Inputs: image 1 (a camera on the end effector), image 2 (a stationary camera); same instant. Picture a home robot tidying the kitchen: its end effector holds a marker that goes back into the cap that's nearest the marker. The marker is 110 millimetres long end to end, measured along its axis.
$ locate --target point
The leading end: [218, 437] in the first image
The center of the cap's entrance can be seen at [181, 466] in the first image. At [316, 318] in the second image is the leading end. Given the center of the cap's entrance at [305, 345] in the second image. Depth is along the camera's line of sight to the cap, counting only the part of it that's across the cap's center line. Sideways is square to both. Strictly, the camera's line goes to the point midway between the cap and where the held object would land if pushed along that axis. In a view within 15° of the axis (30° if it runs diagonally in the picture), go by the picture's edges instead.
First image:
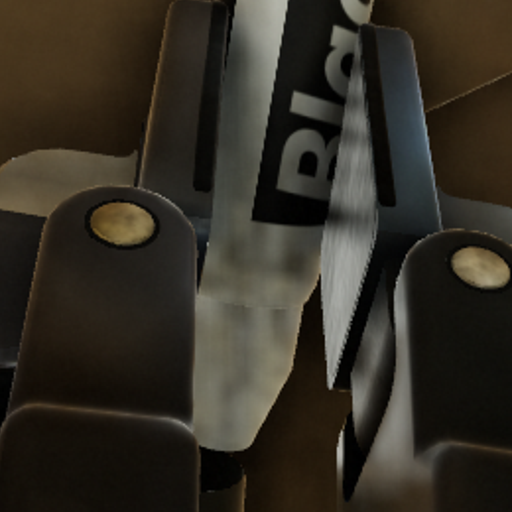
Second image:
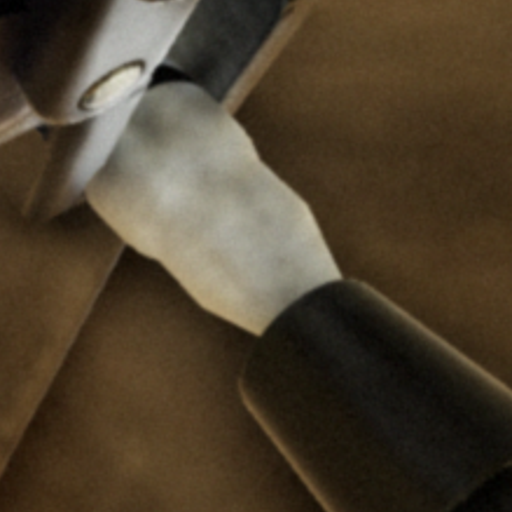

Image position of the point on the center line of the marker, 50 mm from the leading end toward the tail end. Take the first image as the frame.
[289, 22]

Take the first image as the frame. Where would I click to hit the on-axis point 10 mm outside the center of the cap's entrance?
[193, 386]

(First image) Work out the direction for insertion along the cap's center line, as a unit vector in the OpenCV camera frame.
[-0.15, 0.98, 0.16]

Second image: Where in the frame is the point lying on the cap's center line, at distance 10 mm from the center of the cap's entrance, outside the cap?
[239, 279]

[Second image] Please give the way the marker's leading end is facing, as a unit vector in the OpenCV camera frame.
[0.52, 0.67, -0.53]

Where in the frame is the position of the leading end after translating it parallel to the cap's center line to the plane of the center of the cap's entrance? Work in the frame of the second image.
[338, 339]

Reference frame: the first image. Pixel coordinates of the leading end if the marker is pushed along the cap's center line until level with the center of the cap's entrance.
[214, 462]

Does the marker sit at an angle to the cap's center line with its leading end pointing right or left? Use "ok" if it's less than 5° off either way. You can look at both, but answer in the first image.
ok

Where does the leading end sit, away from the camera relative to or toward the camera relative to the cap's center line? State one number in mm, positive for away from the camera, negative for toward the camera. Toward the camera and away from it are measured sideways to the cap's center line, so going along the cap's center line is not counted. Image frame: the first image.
2.7

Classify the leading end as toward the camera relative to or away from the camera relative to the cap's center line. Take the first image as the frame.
Away

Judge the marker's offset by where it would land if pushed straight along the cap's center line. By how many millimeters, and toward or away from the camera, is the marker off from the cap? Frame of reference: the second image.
4.0 mm away from the camera.

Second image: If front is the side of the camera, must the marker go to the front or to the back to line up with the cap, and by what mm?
To the front, 4.0 mm.
